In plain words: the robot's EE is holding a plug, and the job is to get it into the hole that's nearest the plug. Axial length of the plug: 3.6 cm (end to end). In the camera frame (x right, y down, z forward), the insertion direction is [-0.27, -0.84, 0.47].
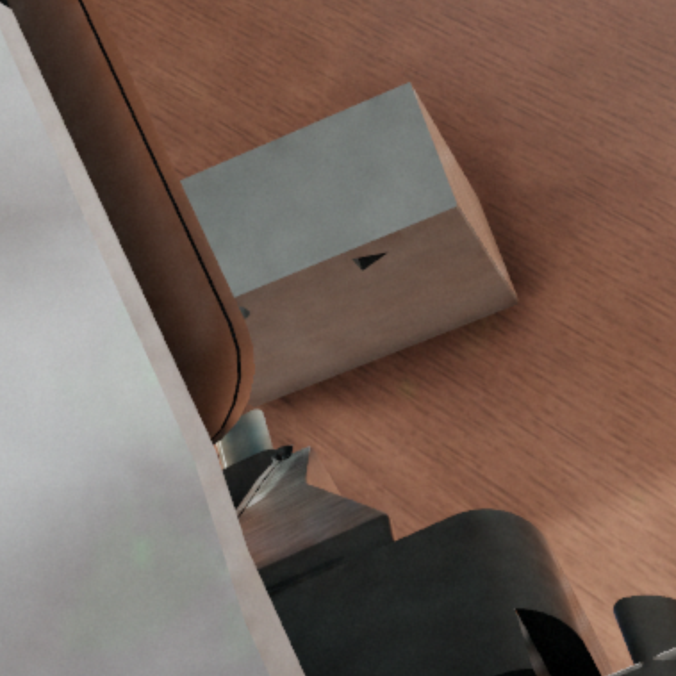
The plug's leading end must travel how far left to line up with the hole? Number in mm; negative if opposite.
-0.3
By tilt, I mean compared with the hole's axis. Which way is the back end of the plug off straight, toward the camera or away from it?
Toward the camera, by 13°.
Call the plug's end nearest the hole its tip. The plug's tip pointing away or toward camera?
away
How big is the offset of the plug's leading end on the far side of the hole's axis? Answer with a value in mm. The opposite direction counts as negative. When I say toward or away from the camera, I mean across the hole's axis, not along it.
2.3
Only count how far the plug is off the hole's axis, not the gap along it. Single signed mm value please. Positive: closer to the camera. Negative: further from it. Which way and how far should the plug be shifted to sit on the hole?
2.3
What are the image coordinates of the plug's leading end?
(237, 420)
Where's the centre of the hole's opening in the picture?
(213, 323)
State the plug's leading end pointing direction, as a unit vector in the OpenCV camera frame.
[-0.25, -0.72, 0.65]
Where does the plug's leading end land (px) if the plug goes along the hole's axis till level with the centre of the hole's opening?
(212, 329)
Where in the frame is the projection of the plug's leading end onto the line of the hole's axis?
(238, 415)
